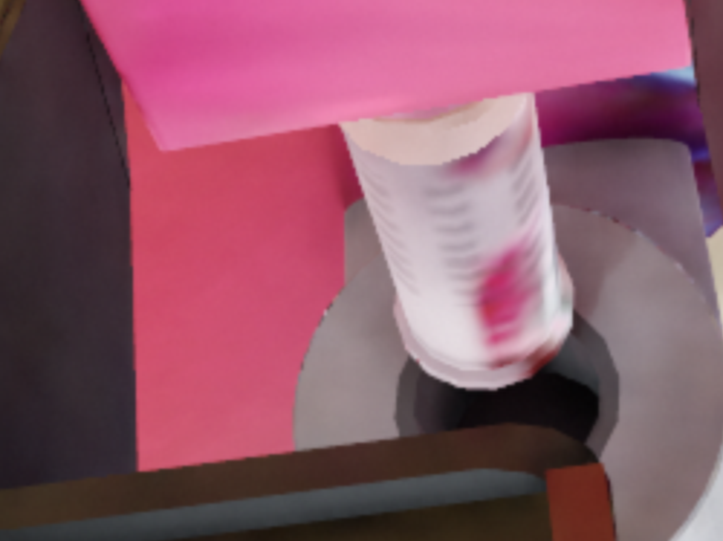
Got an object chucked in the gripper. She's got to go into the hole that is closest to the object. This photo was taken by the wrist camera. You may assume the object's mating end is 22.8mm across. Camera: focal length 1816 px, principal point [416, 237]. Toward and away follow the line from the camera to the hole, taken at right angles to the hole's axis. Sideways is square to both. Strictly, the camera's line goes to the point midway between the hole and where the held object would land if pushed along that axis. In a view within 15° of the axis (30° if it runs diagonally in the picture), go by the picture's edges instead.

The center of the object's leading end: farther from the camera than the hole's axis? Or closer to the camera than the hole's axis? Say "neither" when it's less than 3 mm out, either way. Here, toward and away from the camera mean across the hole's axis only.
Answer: farther
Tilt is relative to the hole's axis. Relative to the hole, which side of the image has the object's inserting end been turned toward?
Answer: Left
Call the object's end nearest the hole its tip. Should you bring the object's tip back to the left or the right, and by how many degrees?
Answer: The right, 5°
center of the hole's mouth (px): [506, 398]
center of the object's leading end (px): [485, 309]
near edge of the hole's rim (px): [546, 479]
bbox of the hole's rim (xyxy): [414, 312, 599, 488]
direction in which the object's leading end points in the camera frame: [0.13, 0.44, 0.89]
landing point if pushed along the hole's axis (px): [488, 315]
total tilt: 5°
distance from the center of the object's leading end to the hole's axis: 11.9 mm
